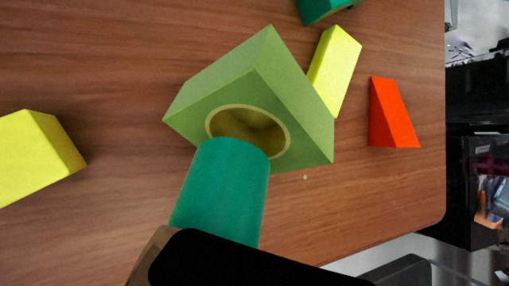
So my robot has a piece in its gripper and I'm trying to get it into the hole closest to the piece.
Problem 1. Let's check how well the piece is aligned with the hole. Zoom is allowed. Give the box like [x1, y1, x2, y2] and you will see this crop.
[160, 90, 340, 270]
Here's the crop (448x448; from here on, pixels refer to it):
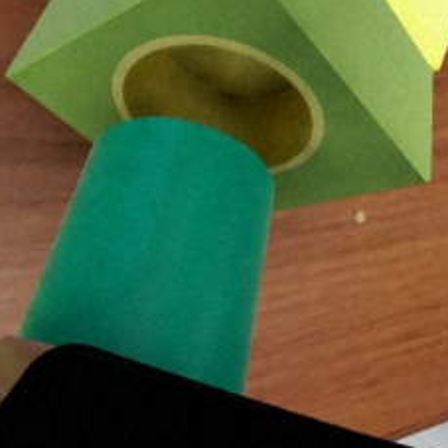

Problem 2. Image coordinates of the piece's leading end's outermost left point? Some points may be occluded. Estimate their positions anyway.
(93, 148)

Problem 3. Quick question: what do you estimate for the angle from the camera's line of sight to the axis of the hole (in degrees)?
53

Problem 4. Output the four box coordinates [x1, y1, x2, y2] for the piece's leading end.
[93, 113, 275, 221]

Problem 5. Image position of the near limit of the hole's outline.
(237, 51)

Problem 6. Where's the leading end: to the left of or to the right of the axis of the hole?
Left

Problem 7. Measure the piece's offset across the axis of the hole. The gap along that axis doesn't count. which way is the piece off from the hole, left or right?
left

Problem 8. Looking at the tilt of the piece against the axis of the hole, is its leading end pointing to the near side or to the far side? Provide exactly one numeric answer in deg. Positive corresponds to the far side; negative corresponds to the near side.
1

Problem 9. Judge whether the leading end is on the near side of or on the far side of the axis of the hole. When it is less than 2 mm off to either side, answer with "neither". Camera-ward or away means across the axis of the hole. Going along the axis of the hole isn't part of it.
Far side

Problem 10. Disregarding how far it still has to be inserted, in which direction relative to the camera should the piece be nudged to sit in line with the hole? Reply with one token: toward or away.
toward

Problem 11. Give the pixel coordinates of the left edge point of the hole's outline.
(122, 85)

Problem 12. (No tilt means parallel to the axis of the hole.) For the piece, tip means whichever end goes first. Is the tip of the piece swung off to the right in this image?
No.

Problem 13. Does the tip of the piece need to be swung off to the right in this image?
Yes.

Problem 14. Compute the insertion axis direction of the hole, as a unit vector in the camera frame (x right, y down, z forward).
[0.22, -0.78, 0.59]

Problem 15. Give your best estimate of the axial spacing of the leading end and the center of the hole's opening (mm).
8

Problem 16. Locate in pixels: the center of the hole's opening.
(215, 115)

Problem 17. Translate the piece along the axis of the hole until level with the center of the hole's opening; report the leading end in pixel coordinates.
(195, 135)

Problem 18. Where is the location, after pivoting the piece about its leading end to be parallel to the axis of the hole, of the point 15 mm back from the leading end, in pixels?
(155, 258)

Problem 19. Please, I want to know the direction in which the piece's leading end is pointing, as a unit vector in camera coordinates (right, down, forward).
[0.18, -0.78, 0.60]
